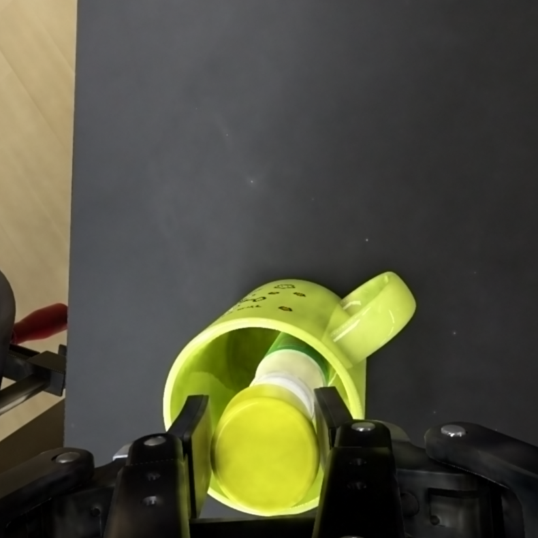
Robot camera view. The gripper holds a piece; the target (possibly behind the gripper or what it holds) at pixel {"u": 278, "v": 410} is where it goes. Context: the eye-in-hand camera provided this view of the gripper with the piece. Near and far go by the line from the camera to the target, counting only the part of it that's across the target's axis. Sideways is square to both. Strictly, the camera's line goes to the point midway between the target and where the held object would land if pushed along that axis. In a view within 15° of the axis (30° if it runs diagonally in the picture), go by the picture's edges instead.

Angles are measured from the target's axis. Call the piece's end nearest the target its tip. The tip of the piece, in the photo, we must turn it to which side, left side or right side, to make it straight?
right

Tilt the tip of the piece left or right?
Right

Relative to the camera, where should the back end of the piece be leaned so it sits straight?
Away from the camera

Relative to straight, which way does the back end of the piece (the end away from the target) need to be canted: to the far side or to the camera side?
Far side

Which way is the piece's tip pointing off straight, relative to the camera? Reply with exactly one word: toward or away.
away

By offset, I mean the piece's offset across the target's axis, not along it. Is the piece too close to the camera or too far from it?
Too close
